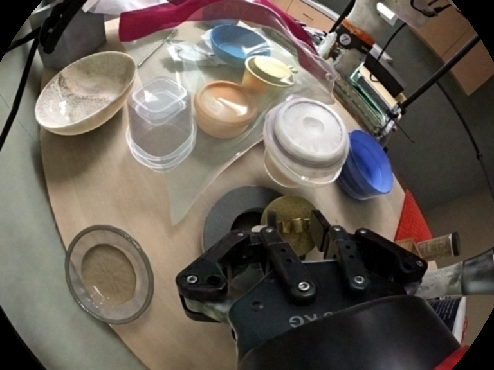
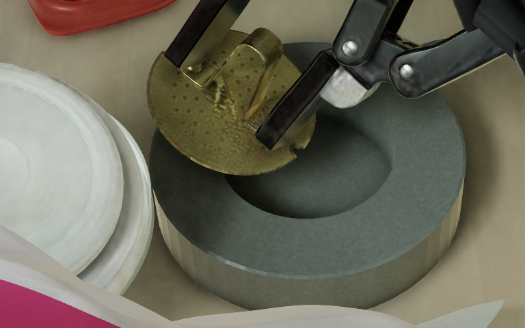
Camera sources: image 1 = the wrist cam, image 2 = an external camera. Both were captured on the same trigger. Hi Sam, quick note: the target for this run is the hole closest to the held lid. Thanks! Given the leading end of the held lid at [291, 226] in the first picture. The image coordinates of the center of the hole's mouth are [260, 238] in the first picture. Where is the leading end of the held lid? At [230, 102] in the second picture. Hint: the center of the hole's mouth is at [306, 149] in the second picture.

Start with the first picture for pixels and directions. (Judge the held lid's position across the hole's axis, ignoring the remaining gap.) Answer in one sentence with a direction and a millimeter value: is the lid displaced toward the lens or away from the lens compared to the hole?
It is displaced 26.1 mm away from the lens.
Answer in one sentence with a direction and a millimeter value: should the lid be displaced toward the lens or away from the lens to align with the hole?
It should be displaced 26.1 mm toward the lens.
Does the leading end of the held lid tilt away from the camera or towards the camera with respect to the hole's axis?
Away
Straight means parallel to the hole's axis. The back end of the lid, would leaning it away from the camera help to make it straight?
Yes
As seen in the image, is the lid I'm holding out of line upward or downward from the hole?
upward
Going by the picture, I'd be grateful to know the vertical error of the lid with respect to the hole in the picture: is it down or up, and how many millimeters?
Up, 1.1 mm
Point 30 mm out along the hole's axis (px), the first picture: [274, 233]
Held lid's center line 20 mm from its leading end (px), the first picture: [295, 224]
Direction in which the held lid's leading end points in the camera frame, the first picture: [0.04, 0.30, 0.95]
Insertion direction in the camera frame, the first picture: [-0.30, 0.37, 0.88]
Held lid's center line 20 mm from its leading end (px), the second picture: [247, 67]
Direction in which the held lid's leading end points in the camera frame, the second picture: [-0.28, 0.52, 0.80]
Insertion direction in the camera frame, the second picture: [0.05, 0.66, 0.75]
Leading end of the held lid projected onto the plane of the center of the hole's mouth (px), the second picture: [234, 134]
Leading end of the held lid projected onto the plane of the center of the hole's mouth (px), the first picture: [283, 229]
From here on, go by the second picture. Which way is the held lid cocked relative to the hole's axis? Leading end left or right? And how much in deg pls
Left, 19°
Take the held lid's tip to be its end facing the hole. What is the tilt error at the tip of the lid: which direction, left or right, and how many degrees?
Left, 19°
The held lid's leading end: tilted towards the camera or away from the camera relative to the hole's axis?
Away
